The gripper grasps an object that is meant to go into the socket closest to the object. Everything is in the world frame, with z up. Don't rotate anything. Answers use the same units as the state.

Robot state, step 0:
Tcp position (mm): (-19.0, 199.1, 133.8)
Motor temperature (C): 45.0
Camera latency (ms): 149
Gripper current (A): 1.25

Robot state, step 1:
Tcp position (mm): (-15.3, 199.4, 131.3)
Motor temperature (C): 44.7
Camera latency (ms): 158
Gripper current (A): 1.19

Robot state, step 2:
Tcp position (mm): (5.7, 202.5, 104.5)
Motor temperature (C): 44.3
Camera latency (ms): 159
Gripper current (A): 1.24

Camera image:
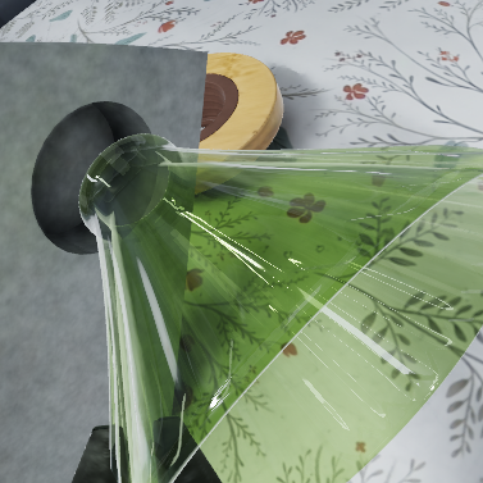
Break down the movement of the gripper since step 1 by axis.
(21.0, 3.1, -26.8)

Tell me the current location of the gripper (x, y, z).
(5.7, 202.5, 104.5)
